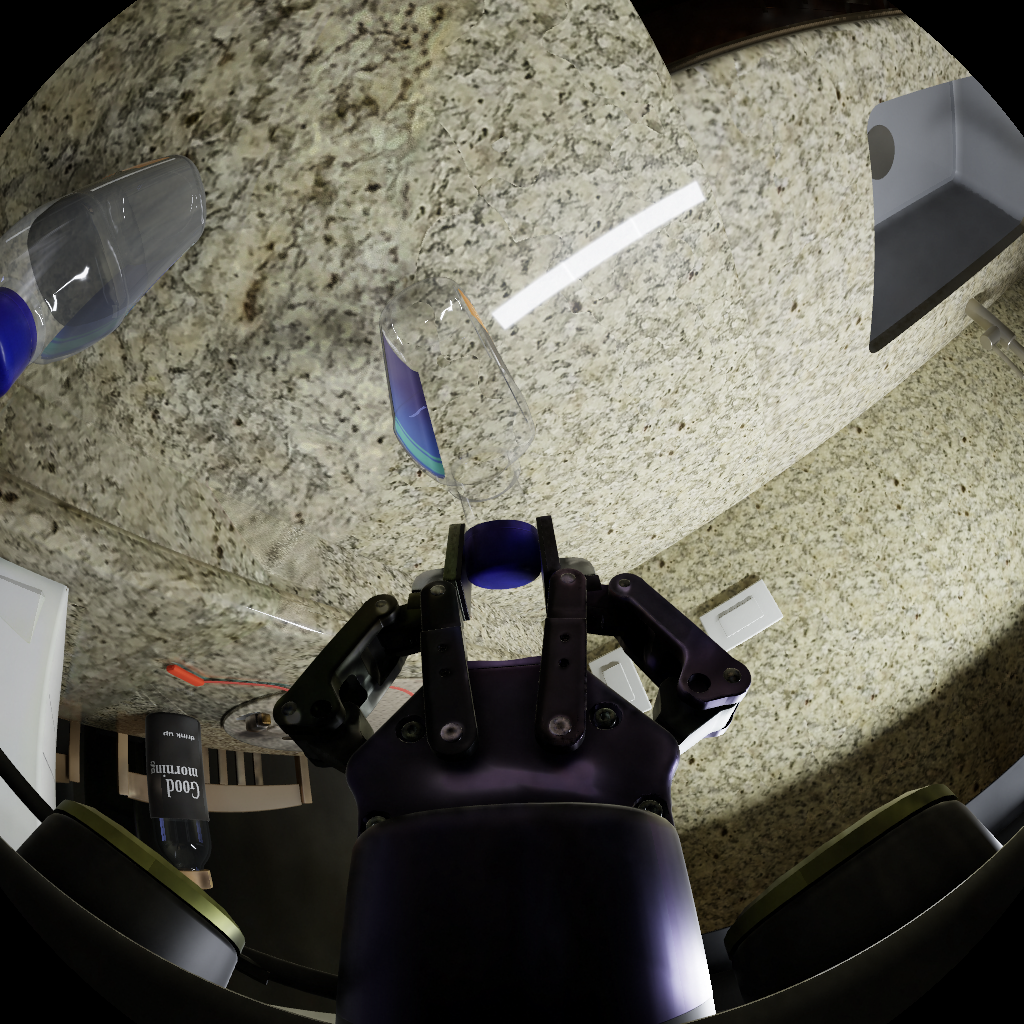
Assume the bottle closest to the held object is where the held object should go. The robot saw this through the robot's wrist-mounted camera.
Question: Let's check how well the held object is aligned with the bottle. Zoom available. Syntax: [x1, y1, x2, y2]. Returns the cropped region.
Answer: [370, 390, 600, 620]
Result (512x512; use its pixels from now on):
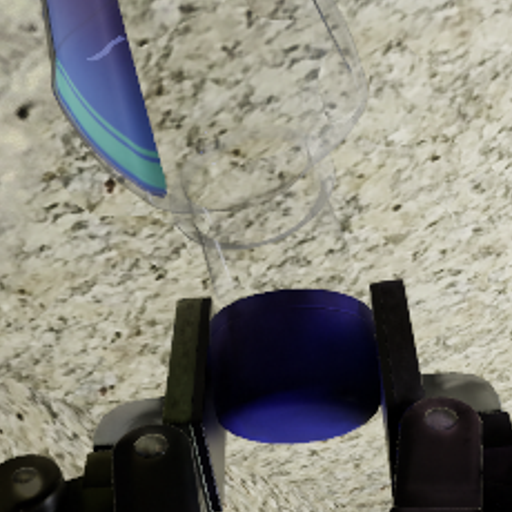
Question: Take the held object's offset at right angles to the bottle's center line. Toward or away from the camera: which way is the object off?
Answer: Away from the camera
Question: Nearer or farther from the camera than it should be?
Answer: farther
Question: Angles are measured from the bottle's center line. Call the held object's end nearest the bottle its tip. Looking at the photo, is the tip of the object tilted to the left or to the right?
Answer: To the right.
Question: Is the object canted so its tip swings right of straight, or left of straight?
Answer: Right
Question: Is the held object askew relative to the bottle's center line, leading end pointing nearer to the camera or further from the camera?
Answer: Nearer
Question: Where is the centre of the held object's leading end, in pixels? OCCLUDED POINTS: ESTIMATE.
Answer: [290, 324]
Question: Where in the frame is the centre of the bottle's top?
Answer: [256, 199]
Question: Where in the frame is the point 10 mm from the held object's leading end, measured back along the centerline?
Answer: [294, 374]
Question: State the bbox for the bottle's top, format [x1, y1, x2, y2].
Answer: [179, 142, 330, 251]
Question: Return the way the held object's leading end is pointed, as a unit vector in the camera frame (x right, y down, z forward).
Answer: [-0.08, -0.88, 0.46]
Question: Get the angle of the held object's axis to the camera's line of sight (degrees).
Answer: 65.5
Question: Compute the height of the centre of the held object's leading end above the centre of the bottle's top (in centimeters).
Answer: 2.36
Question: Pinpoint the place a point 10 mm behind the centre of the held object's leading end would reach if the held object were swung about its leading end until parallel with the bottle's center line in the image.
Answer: [306, 368]
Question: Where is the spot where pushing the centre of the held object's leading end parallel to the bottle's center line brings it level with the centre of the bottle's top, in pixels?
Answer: [257, 229]
